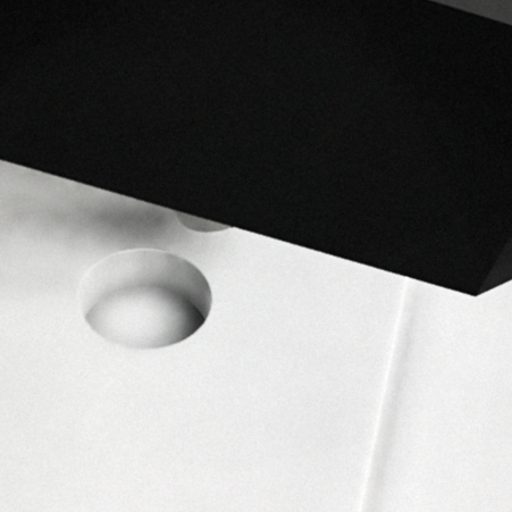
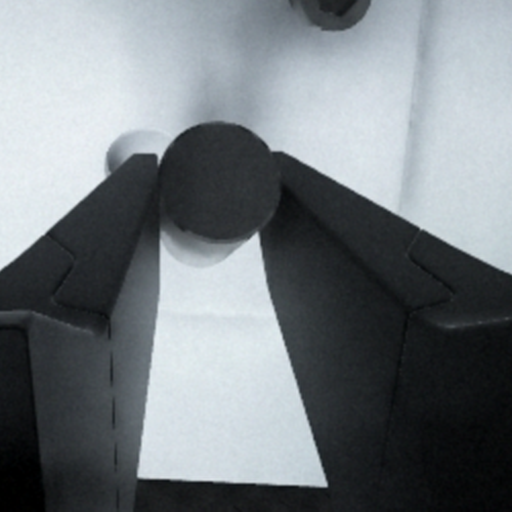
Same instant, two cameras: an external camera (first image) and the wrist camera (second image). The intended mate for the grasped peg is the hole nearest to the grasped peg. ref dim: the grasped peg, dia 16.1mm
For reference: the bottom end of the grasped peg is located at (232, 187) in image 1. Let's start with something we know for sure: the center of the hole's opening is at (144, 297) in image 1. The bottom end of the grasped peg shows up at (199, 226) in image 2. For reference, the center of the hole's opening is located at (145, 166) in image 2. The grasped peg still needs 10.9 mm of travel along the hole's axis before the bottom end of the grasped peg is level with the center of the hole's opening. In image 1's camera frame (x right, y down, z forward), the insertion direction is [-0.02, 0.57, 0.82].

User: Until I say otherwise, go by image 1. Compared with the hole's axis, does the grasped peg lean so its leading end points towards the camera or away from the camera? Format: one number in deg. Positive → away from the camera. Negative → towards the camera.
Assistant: -3
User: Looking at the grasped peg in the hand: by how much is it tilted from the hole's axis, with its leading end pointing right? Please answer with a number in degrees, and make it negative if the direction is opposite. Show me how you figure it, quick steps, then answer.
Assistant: Leading end at (232, 187)
10 mm back along its center line: (199, 132)
If it were straight, that would be at (235, 129)
The difference has a component of 35.9 px left
At about 8.05 px/mm, that's 35.9 / 8.05 = 4.5 mm
Its tail end leans asin(4.5 / 10) = 27° that way, so its leading end points right
=> +27
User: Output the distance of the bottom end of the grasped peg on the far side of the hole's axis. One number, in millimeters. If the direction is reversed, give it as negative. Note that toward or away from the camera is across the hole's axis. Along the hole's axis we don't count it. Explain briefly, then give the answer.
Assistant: Image 1: leading end at (232, 187), hole at (144, 297)
Image 2: leading end at (199, 226), hole at (145, 166)
Let g be the gap along the axis, d the offset away from image 1's camera, and s the offset to the right in image 1
s ≈ 10.7 mm
In image 1 it looks 14.1 mm out along the axis: 0.67 g + 0.74 d - 0.02 s = 14.1
In image 2 it looks 10.9 mm across the axis (right is positive): 0.99 d + 0.15 s = 10.9
Solving: g = 11.0 mm, d = 9.4 mm
=> +9.4
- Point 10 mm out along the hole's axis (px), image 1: (145, 243)
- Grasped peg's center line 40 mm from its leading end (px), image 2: (214, 192)
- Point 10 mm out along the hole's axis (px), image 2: (144, 179)
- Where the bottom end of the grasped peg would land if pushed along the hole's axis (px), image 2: (195, 208)
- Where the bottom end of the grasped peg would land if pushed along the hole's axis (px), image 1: (228, 246)
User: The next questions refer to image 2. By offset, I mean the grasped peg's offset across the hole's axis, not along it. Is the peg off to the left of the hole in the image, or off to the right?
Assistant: It's off to the right.
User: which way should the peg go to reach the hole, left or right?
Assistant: left
